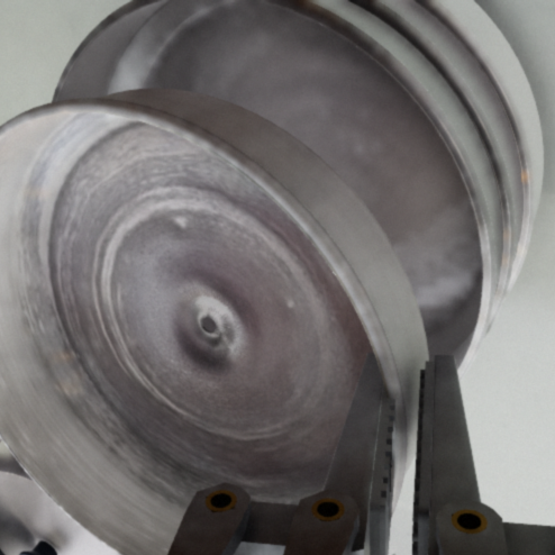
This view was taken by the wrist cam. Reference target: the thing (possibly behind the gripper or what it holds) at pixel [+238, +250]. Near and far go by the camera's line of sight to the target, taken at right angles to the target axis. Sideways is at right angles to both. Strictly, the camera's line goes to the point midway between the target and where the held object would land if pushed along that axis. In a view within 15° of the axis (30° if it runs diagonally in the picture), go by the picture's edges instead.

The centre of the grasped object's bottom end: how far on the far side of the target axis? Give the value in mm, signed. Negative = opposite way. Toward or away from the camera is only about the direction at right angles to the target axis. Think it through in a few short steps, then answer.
Leading end at (211, 322), target at (238, 250)
Gap along the axis ≈ 15.1 mm
Pushed straight in, it lands at (234, 298)
Its miss has a component of 36.5 px farther from the camera
Scale that way ≈ 2.26 px/mm
Offset = 36.5 / 2.26 = 16.2 mm
So: 16.2
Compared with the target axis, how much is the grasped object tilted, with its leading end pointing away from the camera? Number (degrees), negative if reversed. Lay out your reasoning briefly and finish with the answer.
If it were straight, the grasped object would be seen about 47° from end-on
It's seen about 43° from end-on
Its rear end leans 47 - 43 = 4° closer to the camera, so its leading end points farther from the camera
So: 4
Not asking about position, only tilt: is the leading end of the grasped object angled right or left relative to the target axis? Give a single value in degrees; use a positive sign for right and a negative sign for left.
5
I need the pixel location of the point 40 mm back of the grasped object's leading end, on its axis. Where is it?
(136, 383)
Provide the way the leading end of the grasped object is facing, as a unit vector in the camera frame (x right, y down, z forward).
[0.54, -0.46, 0.70]
